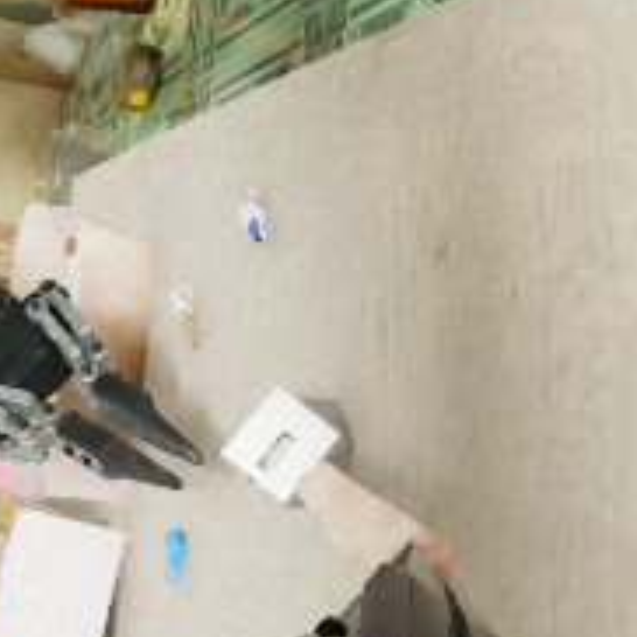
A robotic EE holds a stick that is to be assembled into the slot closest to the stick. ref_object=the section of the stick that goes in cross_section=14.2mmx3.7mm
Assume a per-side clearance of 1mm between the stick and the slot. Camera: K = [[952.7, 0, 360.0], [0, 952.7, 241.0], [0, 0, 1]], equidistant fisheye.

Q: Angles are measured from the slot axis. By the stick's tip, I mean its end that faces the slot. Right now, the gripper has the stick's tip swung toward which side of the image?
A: Left
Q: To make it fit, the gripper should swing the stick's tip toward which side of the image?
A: Right
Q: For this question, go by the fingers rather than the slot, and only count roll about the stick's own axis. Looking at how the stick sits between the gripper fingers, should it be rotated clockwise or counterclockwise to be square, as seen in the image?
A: Counterclockwise
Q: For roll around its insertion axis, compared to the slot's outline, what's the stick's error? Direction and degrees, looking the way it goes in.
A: Clockwise 13°
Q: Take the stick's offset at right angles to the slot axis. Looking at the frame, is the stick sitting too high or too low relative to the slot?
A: Too low
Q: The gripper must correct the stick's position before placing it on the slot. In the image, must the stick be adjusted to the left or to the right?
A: To the left
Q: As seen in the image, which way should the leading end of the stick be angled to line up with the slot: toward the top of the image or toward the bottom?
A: bottom
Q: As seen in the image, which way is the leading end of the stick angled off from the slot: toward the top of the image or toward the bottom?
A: top
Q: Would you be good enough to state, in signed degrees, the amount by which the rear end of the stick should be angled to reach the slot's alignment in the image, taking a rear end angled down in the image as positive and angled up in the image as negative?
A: -12°
